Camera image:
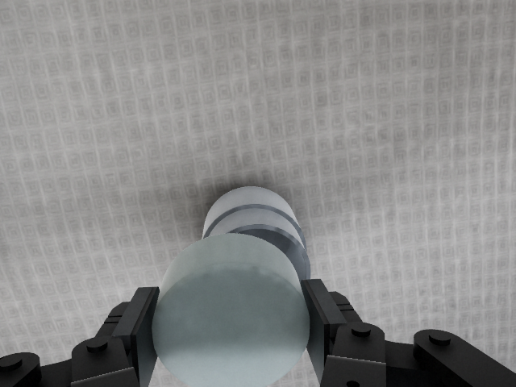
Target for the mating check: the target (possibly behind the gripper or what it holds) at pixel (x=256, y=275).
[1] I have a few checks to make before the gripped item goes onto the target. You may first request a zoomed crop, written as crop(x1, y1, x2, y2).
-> crop(100, 127, 360, 387)
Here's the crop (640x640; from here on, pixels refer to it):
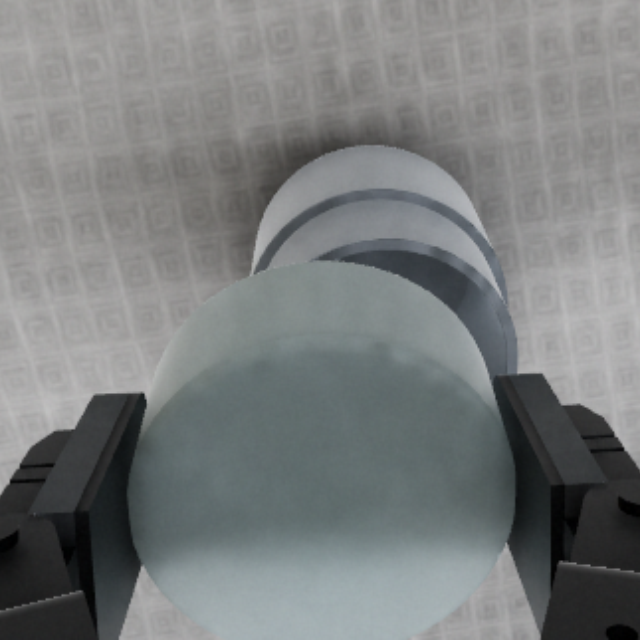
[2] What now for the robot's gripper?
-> Tilt the gripped item's tail end 5° closer to the camera, pivoting on its leading end. Move the gripped item 10.5 mm right and 0.8 mm farther from the camera. Then slide it straight on.
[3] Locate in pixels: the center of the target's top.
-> (385, 365)
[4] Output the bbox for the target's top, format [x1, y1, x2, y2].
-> [251, 241, 515, 482]
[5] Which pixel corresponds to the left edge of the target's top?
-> (249, 377)
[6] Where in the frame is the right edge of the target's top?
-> (519, 355)
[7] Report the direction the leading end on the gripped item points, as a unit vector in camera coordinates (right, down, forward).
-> [-0.07, -0.35, 0.93]
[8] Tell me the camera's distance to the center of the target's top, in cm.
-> 17.5 cm
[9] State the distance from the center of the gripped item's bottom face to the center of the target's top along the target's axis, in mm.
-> 15.5 mm
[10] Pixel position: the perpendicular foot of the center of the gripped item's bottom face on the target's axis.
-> (391, 413)
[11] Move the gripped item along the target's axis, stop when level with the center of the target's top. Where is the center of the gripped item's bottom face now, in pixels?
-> (322, 366)
